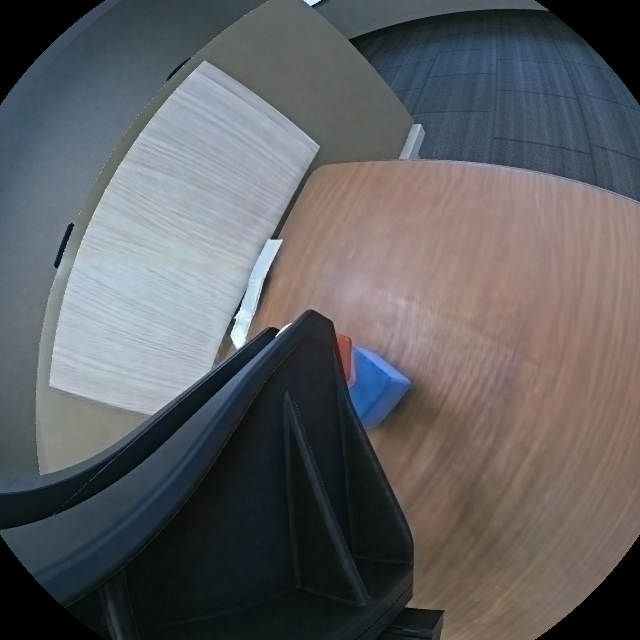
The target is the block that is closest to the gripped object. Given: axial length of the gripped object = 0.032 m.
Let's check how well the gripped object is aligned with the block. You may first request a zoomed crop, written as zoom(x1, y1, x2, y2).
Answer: zoom(270, 300, 450, 480)
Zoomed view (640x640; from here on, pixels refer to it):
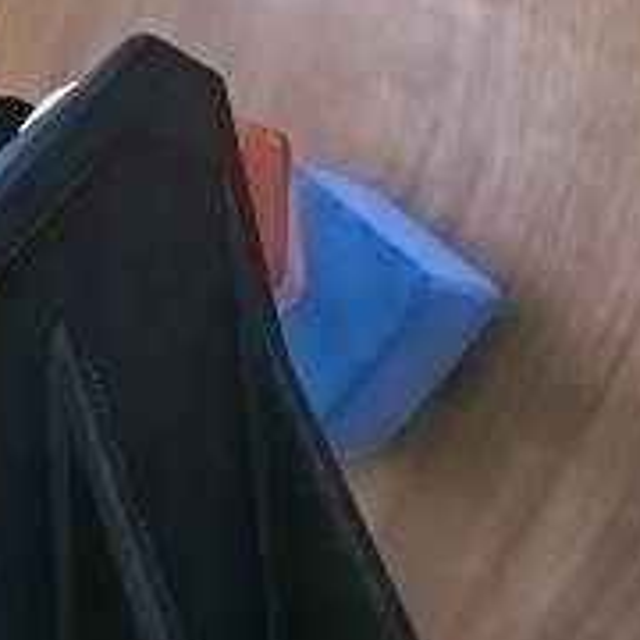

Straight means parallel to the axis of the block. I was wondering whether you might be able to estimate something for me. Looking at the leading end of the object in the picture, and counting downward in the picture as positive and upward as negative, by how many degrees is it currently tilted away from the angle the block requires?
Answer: +12.0°

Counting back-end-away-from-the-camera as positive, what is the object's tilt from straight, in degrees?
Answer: 4.2 degrees

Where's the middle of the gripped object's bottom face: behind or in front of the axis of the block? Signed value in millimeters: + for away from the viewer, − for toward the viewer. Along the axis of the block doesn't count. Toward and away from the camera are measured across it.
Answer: -2

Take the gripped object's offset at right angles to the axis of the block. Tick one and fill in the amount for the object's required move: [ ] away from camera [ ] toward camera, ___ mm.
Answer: Away from camera, 2 mm

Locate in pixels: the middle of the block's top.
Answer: (279, 307)

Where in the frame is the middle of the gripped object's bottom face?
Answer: (253, 270)

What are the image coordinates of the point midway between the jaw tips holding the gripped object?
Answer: (93, 88)

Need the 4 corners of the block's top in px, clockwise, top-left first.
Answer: (275, 146), (436, 282), (281, 474), (146, 326)

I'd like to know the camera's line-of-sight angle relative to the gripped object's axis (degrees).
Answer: 37.9

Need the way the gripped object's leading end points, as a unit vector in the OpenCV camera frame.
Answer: [0.59, 0.46, 0.66]

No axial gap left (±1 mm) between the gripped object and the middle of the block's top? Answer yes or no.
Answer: no

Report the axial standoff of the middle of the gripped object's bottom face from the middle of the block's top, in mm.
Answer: 11

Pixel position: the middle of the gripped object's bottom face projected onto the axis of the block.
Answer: (231, 301)
